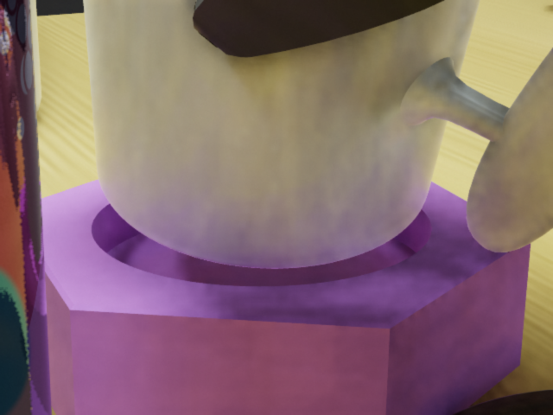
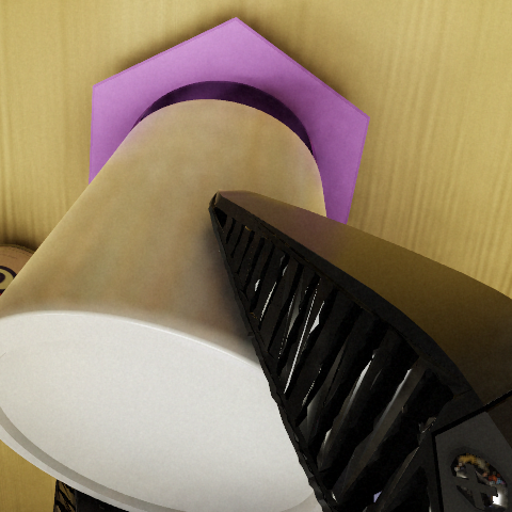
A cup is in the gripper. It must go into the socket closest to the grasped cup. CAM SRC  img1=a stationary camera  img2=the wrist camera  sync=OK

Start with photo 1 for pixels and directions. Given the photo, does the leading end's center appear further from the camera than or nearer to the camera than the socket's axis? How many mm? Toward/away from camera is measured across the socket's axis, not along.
0.1 mm further
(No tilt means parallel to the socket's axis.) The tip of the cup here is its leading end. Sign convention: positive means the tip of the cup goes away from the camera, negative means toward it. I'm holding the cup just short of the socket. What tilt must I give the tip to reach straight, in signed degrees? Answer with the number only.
-18
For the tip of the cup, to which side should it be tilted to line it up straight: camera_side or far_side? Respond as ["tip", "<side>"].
["tip", "camera_side"]
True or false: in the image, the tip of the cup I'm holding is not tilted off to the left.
False
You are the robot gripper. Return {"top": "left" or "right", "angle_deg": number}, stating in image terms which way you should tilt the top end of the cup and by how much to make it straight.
{"top": "left", "angle_deg": 5}
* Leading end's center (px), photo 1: (263, 168)
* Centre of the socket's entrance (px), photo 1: (262, 221)
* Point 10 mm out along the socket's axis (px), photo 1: (262, 181)
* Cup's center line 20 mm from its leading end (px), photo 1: (271, 96)
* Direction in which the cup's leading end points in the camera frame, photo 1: [-0.09, 0.79, 0.60]
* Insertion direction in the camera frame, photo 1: [-0.01, 0.94, 0.33]
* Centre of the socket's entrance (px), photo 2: (216, 176)
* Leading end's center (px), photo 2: (214, 187)
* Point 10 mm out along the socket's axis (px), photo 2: (214, 184)
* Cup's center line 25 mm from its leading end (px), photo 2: (203, 231)
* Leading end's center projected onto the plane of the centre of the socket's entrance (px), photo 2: (216, 176)
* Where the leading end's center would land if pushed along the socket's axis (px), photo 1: (263, 221)
